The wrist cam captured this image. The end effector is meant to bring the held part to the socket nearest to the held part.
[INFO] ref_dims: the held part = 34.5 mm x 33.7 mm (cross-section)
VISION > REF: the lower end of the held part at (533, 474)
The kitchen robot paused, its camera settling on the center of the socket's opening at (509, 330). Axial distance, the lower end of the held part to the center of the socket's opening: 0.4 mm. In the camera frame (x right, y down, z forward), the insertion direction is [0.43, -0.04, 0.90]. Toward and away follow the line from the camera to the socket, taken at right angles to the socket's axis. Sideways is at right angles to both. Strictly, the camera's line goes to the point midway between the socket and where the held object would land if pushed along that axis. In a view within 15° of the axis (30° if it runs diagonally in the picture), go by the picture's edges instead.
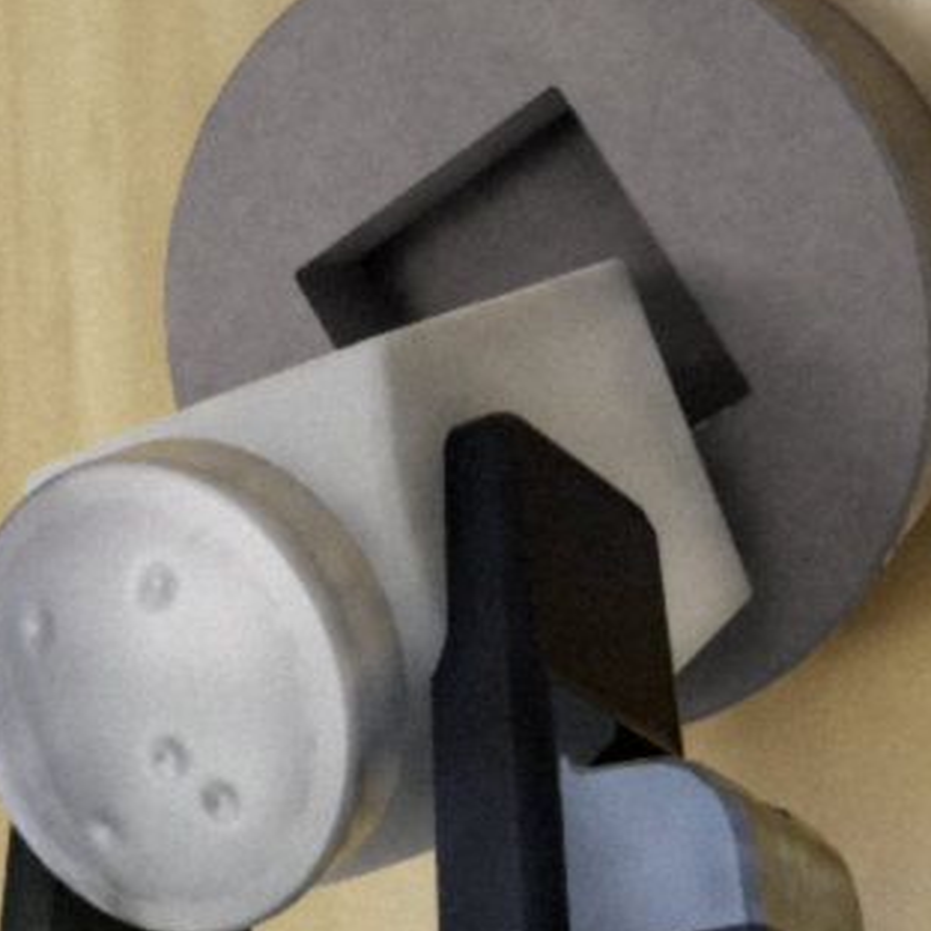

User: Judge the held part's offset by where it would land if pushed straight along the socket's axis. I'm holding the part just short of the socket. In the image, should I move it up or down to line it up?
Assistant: up
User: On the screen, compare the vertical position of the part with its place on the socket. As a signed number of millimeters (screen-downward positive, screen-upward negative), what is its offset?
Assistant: +14 mm
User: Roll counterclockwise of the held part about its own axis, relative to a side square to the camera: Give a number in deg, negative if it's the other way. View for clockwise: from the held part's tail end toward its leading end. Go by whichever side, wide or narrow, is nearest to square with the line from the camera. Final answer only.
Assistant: -10
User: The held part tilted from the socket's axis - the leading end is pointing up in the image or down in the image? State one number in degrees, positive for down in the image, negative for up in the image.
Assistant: 0
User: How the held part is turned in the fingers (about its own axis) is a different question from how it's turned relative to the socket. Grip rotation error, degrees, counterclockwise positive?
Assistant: -2°
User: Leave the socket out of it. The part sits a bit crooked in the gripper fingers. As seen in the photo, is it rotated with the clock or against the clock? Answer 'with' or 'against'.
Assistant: with
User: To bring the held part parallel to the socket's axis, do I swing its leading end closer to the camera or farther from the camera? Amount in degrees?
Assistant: 1° farther
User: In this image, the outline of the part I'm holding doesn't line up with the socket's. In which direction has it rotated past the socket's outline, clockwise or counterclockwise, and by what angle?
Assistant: Clockwise, 12°.
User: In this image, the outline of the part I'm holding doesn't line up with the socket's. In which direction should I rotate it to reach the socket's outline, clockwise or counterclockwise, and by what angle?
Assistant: Counterclockwise, 12°.
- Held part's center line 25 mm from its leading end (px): (420, 540)
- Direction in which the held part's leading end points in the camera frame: [0.45, -0.05, 0.89]
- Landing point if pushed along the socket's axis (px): (535, 473)
